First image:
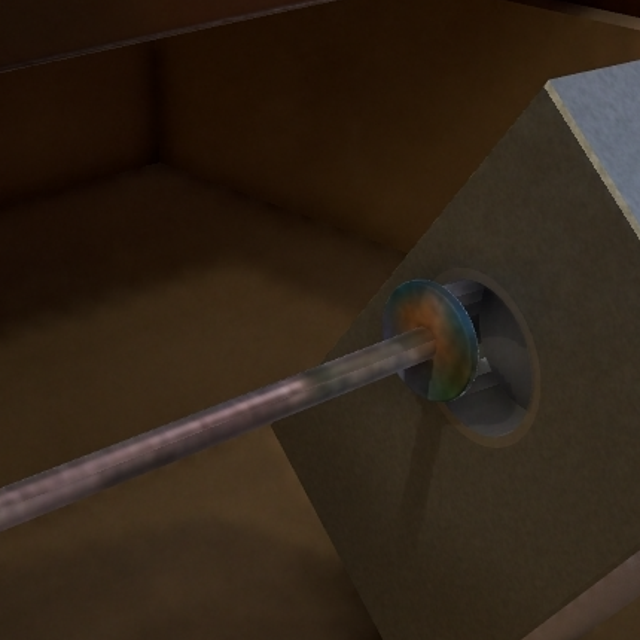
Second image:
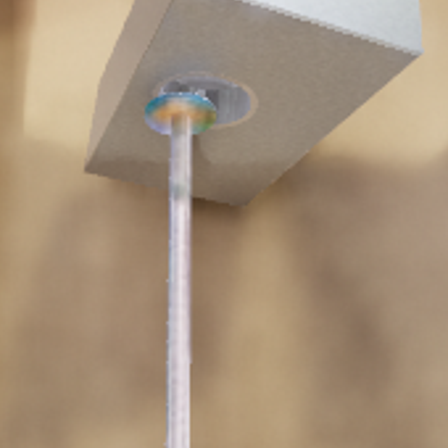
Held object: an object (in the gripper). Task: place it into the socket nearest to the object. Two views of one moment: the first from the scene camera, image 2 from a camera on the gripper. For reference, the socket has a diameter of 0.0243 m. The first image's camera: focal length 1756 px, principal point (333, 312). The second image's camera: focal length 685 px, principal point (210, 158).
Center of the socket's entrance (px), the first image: (476, 358)
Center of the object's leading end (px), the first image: (434, 339)
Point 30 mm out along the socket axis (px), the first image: (315, 411)
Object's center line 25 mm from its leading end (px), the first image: (309, 388)
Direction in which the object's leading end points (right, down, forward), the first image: [0.74, -0.27, 0.62]
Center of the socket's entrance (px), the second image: (204, 101)
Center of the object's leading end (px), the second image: (180, 111)
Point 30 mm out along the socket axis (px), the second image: (195, 207)
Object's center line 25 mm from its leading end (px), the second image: (179, 199)
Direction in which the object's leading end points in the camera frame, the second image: [-0.01, -0.88, 0.47]
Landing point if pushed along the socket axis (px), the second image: (181, 100)
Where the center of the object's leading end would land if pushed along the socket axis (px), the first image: (451, 333)
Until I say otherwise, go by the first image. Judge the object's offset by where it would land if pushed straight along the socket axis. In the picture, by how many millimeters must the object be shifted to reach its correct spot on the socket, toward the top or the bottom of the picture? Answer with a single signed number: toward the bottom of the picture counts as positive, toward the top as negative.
+4.6 mm
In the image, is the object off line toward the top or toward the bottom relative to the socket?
Toward the top
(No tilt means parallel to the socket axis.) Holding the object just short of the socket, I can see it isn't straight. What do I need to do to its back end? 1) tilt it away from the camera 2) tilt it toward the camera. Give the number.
1
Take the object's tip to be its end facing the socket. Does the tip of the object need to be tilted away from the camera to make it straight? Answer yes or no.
no
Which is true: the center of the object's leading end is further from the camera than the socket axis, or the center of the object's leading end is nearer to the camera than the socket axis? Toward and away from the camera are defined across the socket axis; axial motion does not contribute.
Further
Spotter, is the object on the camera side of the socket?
No
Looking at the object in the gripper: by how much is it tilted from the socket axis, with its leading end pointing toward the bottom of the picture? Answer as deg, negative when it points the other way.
-3
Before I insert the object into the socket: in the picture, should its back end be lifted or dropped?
Lifted
